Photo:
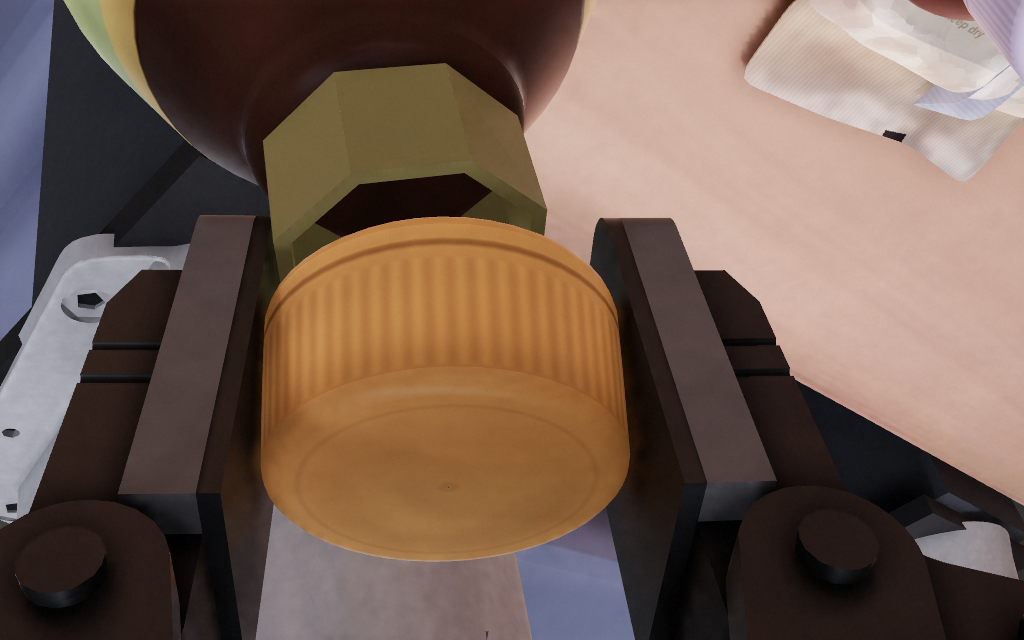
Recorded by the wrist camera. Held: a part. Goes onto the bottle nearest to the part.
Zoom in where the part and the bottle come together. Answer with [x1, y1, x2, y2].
[200, 0, 710, 510]
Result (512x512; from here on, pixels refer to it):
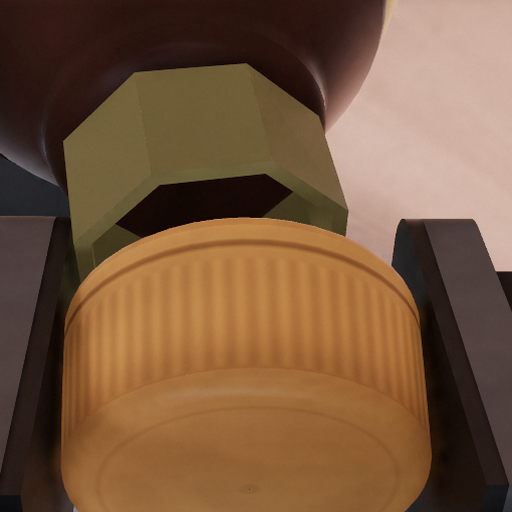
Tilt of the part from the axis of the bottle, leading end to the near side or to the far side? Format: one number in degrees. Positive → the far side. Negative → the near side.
1
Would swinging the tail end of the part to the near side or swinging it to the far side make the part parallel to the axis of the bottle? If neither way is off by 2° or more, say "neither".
neither
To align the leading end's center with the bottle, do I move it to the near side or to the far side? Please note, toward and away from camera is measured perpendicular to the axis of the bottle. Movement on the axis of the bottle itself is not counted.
Near side
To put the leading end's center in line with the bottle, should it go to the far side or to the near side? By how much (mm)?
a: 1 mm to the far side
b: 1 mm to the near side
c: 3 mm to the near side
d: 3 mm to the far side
c
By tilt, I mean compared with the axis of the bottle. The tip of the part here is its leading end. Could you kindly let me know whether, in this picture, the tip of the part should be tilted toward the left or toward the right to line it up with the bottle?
The tip should be tilted toward the left.
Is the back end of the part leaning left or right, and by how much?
Left, 8°
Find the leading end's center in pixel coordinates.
(243, 330)
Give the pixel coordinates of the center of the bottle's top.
(215, 264)
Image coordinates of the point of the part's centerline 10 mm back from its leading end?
(246, 423)
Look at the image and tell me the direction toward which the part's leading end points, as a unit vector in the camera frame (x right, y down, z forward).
[-0.06, -0.79, 0.61]
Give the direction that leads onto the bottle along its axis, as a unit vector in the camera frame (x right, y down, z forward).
[-0.21, -0.78, 0.59]
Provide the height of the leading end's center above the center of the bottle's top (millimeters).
6
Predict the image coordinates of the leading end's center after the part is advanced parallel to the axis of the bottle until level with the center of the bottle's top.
(232, 279)
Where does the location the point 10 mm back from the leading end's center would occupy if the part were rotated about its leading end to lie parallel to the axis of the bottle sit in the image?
(263, 422)
